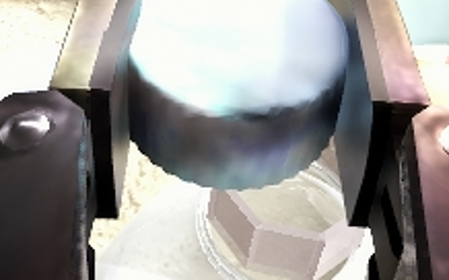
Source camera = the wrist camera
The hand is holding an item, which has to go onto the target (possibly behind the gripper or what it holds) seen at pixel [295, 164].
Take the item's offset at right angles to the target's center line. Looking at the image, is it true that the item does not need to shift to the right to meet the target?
No
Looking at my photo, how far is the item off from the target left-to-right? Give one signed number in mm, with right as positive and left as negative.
-12.2 mm
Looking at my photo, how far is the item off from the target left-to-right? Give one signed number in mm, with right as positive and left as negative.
-12.2 mm
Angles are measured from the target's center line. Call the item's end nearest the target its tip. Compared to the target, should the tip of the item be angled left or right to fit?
Left.
